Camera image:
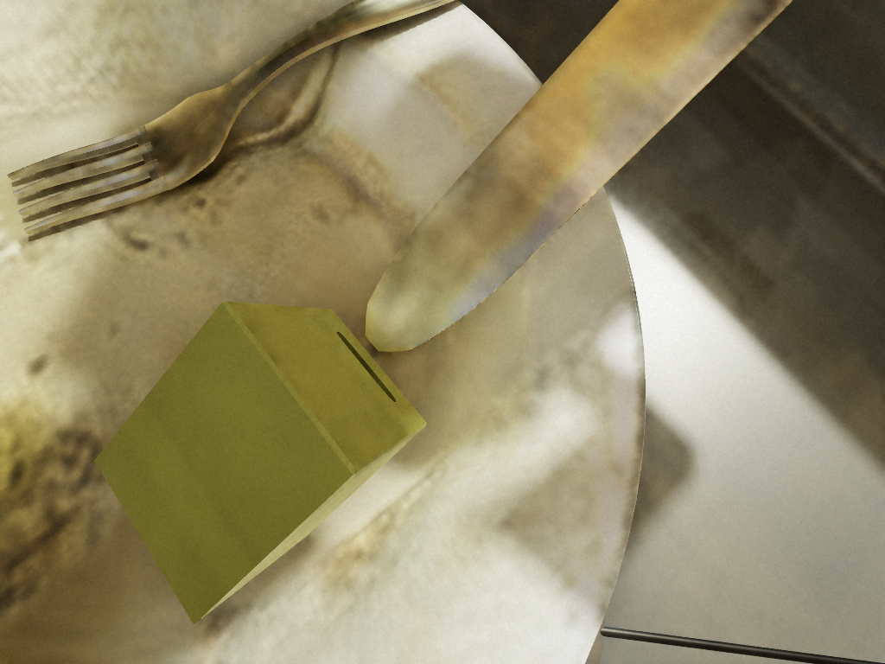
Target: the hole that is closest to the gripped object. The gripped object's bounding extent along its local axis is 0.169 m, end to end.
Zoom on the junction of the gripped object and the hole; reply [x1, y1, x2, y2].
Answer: [70, 40, 560, 530]
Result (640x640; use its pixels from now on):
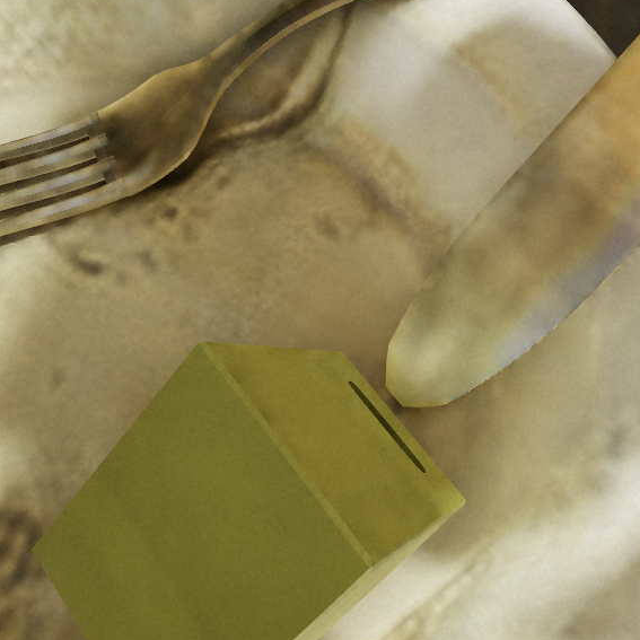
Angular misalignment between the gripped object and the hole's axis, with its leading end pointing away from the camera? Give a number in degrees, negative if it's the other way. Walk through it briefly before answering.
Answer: If it were straight, the gripped object would be seen about 69° from end-on
It's seen about 67° from end-on
Its tail end leans 69 - 67 = 2° toward the camera, so its leading end points away from the camera
So: 2
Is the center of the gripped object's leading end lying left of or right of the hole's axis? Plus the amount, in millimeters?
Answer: Left, 2.2 mm
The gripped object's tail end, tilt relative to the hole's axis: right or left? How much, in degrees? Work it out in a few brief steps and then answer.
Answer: Leading end at (394, 395)
30 mm back along its center line: (552, 234)
If it were straight, that would be at (550, 233)
The difference has a component of 2.6 px right
At about 8.08 px/mm, that's 2.6 / 8.08 = 0.3 mm
Its tail end leans asin(0.3 / 30) = 1° that way, so its leading end points left
So: Right, 1°
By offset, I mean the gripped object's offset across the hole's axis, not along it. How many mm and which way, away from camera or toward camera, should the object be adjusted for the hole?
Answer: 6.6 mm away from the camera.
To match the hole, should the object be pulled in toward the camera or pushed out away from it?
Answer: Pushed out
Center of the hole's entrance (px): (386, 425)
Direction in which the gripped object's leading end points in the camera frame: [-0.70, 0.67, 0.25]
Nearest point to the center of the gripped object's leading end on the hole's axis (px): (416, 394)
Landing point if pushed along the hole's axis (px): (361, 429)
